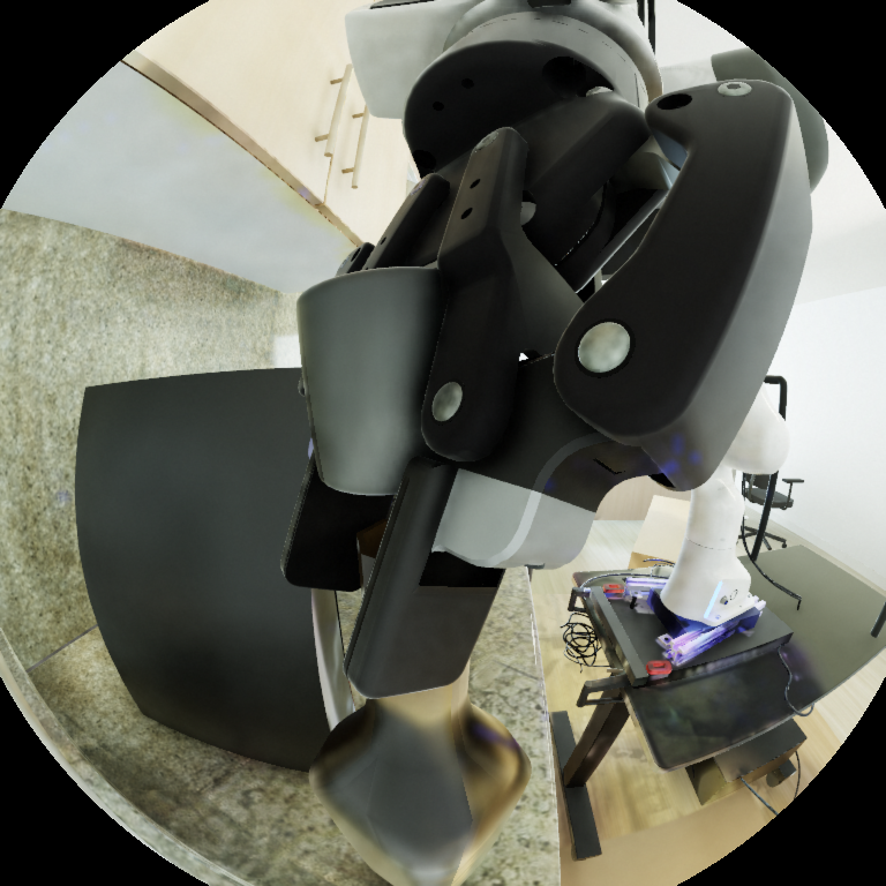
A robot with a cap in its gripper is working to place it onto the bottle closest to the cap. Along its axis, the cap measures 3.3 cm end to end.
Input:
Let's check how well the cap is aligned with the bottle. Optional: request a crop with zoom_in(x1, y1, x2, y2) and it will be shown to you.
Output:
zoom_in(210, 240, 680, 710)
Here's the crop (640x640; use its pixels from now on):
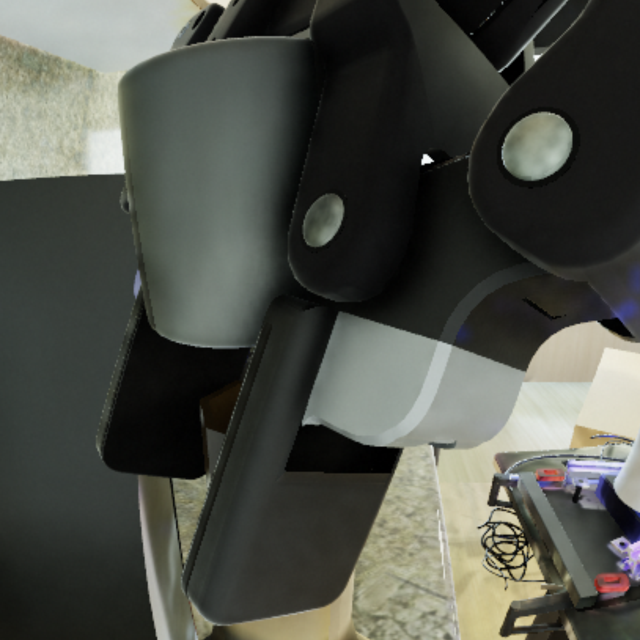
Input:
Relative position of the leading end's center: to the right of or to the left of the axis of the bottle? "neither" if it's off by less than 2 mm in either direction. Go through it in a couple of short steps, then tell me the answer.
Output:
Leading end at [260, 309], bottle at [278, 406]
Gap along the axis ≈ 16.4 mm
Pushed straight on, it lands at [262, 416]
Its miss has a component of 16.7 px left
Scale that way ≈ 6.59 px/mm
Offset = 16.7 / 6.59 = 2.5 mm
=> Left
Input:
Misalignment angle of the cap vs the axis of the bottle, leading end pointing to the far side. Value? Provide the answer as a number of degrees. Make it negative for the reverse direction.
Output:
4
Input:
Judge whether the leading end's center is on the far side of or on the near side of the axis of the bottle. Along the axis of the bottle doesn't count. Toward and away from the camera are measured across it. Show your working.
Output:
Leading end at [260, 309], bottle at [278, 406]
Gap along the axis ≈ 16.4 mm
Pushed straight on, it lands at [262, 416]
Its miss has a component of 10.1 px to the near side
Scale that way ≈ 2.84 px/mm
Offset = 10.1 / 2.84 = 3.6 mm
=> Near side
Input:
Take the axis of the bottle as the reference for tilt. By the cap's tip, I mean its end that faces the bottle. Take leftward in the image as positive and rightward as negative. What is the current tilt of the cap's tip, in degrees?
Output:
-7°
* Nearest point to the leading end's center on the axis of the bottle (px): [278, 303]
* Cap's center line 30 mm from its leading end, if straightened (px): [264, 89]
